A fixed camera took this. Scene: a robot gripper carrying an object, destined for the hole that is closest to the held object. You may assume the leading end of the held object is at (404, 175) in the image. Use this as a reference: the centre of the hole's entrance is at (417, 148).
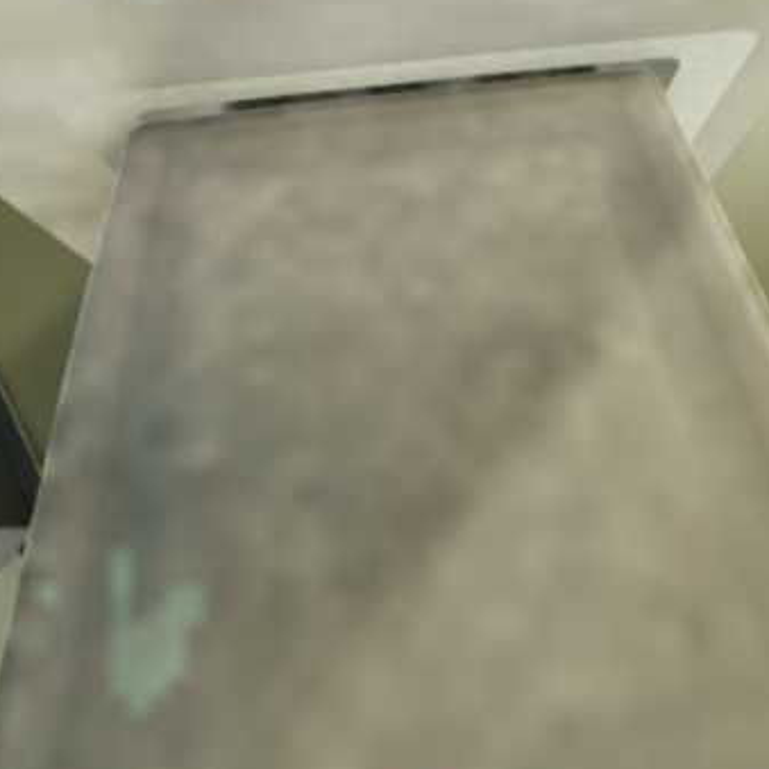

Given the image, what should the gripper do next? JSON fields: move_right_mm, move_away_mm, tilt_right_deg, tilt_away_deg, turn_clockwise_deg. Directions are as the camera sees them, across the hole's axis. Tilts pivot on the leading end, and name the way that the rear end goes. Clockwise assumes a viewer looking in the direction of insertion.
{"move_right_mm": 1.6, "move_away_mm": 1.2, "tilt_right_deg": -1, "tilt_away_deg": 13, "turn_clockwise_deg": 0}
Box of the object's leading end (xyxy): [125, 54, 655, 273]
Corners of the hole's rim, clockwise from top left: (130, 110), (685, 54), (623, 176), (214, 220)
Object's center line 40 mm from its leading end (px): (462, 697)
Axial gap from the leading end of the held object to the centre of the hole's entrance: 3 mm
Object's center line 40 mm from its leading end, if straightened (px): (451, 695)
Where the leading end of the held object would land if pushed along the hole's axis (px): (402, 145)
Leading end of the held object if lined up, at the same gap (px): (420, 177)
